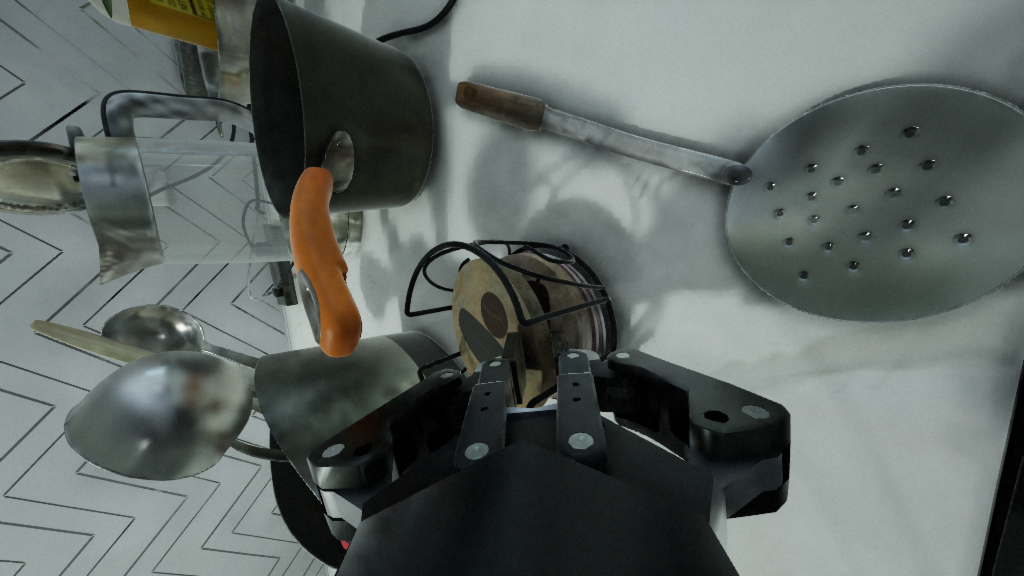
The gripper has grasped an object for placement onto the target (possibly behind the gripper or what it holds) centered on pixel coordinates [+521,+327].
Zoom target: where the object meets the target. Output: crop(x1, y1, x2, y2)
crop(330, 170, 640, 480)
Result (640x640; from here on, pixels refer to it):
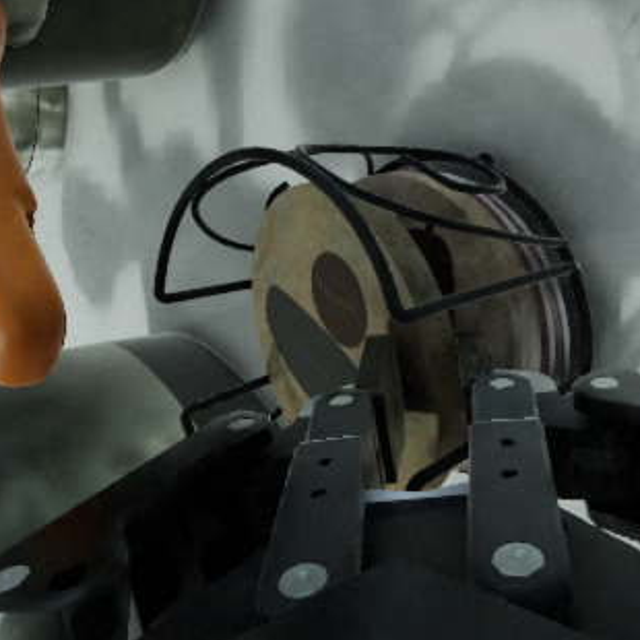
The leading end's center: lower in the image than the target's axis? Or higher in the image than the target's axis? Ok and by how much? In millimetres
lower, 0.6 mm
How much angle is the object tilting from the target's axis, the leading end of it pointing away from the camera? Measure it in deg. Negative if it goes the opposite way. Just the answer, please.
-9
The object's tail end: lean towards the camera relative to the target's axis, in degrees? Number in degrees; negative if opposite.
-9
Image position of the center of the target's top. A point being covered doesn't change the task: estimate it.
(395, 325)
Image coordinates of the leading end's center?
(354, 340)
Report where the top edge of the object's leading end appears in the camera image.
(305, 188)
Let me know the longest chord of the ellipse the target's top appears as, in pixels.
309 px
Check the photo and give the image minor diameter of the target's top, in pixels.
210 px
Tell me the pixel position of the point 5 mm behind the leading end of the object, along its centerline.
(340, 345)
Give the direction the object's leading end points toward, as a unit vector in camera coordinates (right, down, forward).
[0.81, -0.20, 0.56]
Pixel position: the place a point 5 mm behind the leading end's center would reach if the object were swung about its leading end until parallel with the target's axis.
(342, 345)
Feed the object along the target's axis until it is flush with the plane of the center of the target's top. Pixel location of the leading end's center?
(395, 327)
